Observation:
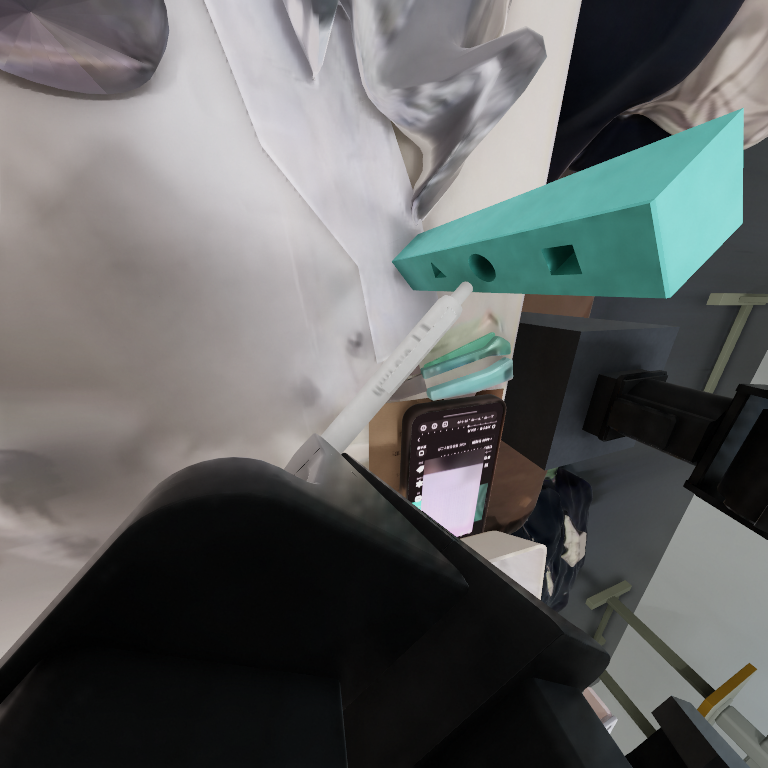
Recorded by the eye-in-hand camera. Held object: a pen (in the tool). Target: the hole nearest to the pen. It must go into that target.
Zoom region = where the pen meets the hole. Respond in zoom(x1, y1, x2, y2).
zoom(360, 200, 520, 360)
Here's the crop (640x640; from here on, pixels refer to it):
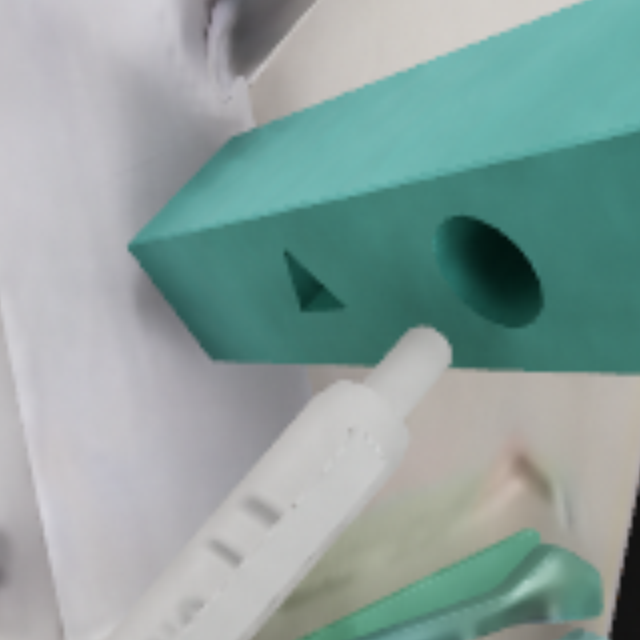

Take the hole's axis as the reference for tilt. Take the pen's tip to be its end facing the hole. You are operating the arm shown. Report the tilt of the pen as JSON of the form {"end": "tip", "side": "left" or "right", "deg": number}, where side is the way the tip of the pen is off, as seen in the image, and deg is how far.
{"end": "tip", "side": "left", "deg": 3}

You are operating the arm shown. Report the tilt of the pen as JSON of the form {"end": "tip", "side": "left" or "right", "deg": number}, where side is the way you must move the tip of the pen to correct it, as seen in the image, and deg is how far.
{"end": "tip", "side": "right", "deg": 3}

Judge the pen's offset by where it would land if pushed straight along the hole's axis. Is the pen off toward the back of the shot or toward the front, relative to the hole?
Toward the back

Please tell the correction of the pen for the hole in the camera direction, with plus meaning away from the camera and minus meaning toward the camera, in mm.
-8 mm
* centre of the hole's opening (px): x=486, y=273
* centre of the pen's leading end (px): x=433, y=342
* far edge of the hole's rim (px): x=461, y=300
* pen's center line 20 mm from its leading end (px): x=294, y=503
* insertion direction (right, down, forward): [0.70, -0.72, 0.00]
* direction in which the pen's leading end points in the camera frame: [0.65, -0.76, 0.01]
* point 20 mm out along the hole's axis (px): x=324, y=440
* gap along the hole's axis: 3 mm
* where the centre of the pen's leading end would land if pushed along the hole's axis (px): x=459, y=316
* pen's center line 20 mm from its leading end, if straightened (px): x=284, y=495
